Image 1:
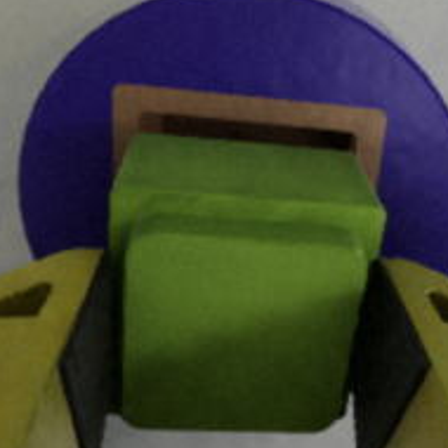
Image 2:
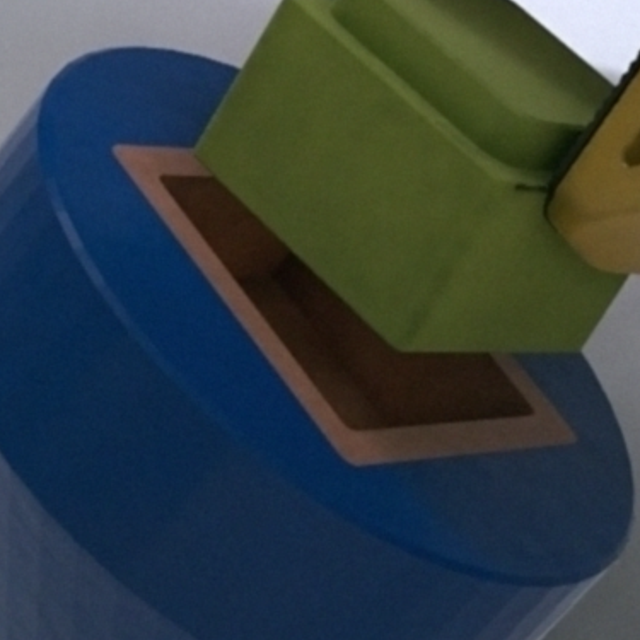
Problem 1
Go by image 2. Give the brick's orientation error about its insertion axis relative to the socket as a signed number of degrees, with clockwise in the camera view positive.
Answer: 3°
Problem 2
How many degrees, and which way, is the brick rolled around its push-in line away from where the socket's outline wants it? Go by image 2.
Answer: 3° clockwise.
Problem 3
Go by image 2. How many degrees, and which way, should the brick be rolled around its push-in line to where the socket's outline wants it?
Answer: 3° counterclockwise.
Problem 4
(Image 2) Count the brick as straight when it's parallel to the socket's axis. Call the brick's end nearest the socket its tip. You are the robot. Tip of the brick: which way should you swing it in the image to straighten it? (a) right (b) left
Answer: b
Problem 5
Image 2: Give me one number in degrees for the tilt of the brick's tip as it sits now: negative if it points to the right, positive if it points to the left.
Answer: -8°
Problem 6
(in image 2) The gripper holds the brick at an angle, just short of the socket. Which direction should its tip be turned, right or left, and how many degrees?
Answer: Left, 8 degrees
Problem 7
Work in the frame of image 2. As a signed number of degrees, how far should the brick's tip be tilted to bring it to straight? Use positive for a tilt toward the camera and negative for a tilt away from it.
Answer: -4°
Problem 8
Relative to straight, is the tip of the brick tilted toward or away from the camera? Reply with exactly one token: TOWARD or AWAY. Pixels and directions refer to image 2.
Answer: TOWARD
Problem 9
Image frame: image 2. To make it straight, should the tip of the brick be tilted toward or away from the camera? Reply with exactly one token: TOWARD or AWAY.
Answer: AWAY
